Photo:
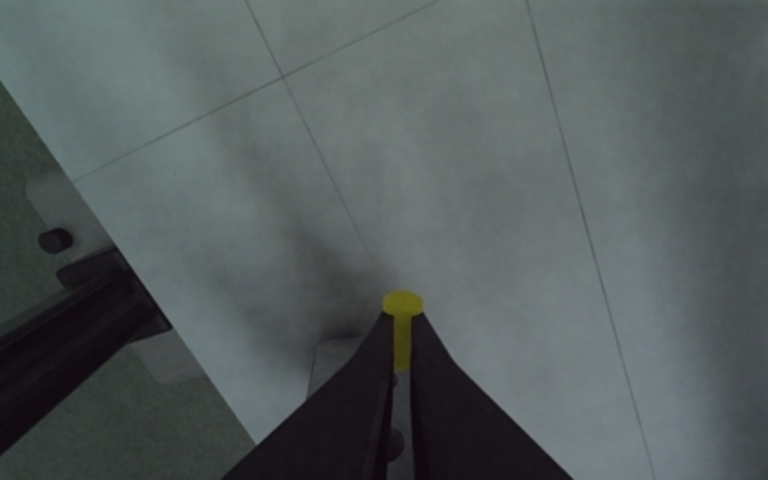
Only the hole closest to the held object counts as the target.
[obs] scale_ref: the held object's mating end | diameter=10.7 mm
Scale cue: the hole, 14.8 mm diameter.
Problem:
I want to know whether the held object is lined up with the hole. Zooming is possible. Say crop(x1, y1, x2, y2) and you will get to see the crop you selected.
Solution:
crop(270, 190, 560, 480)
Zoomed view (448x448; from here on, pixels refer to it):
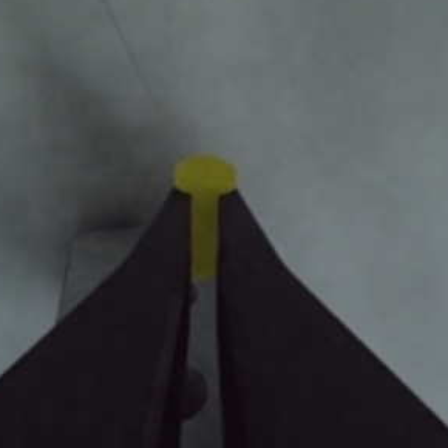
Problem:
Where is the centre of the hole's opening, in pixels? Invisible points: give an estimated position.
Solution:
(174, 391)
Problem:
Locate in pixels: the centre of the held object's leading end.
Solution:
(199, 273)
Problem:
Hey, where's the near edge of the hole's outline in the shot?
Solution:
(176, 422)
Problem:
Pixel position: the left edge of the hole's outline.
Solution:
(140, 394)
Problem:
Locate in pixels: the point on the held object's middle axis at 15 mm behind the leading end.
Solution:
(203, 211)
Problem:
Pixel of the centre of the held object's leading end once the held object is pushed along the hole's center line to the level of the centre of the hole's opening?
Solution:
(207, 384)
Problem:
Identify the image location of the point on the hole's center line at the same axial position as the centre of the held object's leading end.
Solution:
(162, 280)
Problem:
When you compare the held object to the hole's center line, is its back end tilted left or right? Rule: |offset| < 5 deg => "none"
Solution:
Right
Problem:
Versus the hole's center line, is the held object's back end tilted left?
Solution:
No
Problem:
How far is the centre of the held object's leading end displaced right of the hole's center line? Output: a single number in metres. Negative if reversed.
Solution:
0.0073
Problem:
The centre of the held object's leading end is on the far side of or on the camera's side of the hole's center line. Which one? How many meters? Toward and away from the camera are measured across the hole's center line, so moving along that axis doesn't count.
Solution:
0.0010 m to the far side
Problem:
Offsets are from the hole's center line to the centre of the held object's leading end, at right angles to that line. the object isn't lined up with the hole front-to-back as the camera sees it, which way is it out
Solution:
back, away from the camera
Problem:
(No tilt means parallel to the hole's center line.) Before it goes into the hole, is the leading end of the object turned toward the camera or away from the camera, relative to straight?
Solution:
away
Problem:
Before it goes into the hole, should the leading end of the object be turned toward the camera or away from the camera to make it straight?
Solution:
toward
